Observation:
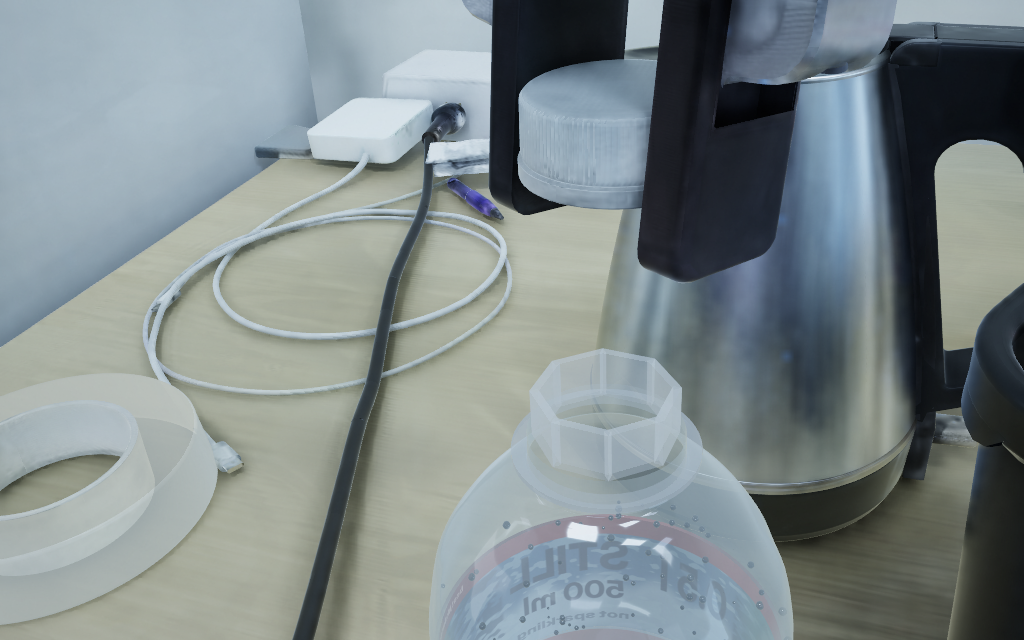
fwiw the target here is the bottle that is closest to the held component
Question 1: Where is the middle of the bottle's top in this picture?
(605, 389)
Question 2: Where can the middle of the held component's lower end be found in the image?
(618, 169)
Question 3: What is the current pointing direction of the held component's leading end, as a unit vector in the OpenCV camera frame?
[0.07, 0.86, 0.51]
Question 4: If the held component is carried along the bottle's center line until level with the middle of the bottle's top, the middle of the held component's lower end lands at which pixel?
(619, 363)
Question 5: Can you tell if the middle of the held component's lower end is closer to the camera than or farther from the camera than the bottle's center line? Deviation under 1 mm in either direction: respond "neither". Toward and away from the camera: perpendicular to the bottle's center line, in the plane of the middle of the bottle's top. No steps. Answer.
farther
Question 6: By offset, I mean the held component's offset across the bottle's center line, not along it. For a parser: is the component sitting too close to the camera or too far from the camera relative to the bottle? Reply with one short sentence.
It is too far from the camera.
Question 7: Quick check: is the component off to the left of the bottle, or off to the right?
It's off to the right.
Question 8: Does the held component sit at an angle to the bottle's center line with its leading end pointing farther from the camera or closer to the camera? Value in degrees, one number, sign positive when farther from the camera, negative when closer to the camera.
0
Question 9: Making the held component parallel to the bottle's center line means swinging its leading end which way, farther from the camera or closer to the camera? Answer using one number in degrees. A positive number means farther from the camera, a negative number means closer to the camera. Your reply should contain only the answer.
0
